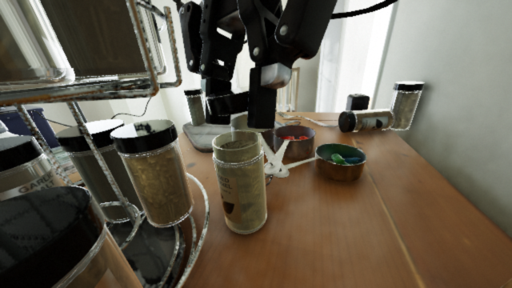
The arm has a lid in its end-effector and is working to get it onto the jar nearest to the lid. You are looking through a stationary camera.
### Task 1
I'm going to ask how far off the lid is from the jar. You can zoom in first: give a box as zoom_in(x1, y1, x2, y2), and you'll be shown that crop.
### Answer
zoom_in(180, 70, 280, 170)
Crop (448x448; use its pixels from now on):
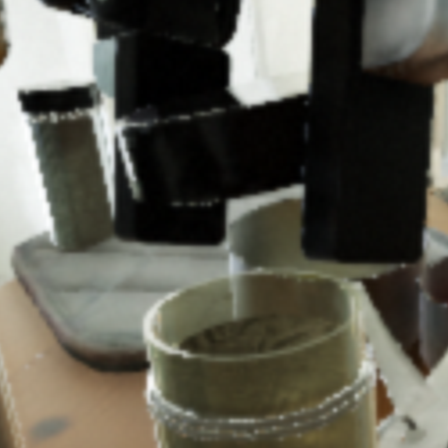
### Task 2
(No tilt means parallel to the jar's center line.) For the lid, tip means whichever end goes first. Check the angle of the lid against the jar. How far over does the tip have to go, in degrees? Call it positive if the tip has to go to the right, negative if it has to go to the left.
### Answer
-7°
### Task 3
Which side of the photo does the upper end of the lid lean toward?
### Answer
The left.
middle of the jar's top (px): (253, 309)
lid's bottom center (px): (264, 165)
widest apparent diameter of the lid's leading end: 264 px
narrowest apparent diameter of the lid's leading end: 48 px
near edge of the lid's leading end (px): (270, 192)
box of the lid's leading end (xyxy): [136, 132, 393, 206]
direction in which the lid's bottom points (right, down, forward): [0.19, 0.90, 0.39]
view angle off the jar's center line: 67°
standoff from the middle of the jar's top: 2.57 cm
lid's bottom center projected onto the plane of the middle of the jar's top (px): (280, 303)
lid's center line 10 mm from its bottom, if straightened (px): (258, 105)
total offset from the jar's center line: 0.51 cm
